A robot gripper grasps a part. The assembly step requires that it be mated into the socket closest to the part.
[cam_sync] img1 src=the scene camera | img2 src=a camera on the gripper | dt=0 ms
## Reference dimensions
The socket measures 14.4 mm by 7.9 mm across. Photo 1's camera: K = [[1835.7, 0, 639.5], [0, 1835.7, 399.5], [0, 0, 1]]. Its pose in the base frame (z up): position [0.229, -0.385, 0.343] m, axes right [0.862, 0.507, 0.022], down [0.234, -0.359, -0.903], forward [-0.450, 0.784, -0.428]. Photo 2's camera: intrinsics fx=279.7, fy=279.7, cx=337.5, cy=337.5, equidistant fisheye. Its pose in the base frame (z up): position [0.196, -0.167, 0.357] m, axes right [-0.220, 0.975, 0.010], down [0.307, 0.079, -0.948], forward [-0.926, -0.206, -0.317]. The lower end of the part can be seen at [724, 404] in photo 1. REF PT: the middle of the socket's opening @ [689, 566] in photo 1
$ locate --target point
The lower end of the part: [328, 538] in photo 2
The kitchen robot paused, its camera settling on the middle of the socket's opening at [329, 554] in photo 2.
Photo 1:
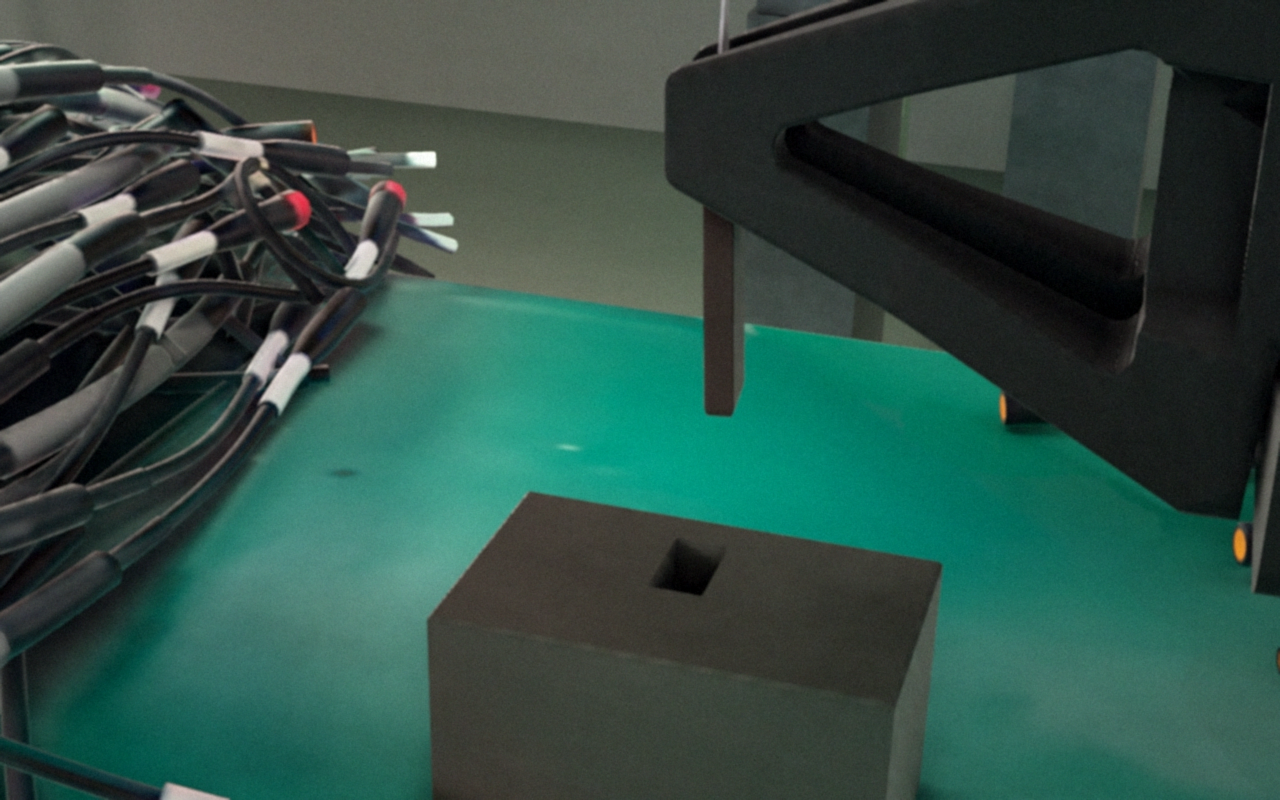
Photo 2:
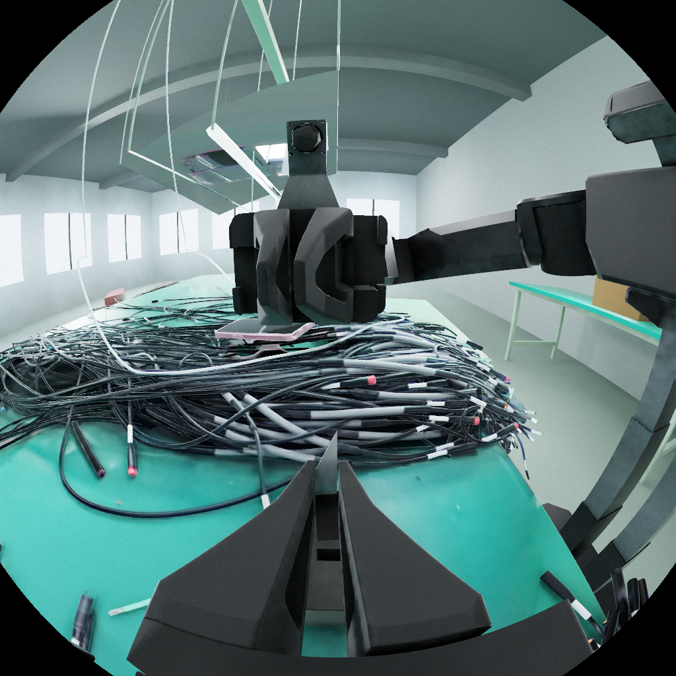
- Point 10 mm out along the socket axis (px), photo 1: [691, 503]
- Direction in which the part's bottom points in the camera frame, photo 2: [0.00, 0.96, 0.28]
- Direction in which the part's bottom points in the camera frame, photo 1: [0.02, 0.91, 0.42]
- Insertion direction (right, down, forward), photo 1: [-0.02, 0.90, 0.43]
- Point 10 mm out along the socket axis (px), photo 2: [329, 546]
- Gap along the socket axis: 26.1 mm
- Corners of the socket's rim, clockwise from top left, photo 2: [316, 548], [343, 548], [343, 560], [316, 560]
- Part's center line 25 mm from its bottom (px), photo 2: [327, 506]
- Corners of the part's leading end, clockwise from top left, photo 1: [716, 387], [744, 389], [733, 422], [703, 420]
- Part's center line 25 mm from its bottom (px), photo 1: [724, 229]
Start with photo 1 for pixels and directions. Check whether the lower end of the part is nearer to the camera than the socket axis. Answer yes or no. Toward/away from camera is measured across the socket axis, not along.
Yes
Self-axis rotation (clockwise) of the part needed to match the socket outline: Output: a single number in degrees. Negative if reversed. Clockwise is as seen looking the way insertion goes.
+6
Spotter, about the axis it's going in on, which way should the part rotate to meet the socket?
Clockwise
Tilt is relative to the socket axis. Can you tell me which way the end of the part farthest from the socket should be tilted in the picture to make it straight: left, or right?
Right
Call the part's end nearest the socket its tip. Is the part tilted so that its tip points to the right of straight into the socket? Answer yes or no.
yes
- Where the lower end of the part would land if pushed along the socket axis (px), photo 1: [716, 571]
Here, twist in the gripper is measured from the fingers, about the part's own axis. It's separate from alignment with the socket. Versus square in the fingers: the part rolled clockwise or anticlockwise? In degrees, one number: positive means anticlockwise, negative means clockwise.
+6
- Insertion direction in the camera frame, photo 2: [-0.01, 0.95, 0.32]
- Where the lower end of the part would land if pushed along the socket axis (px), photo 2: [329, 561]
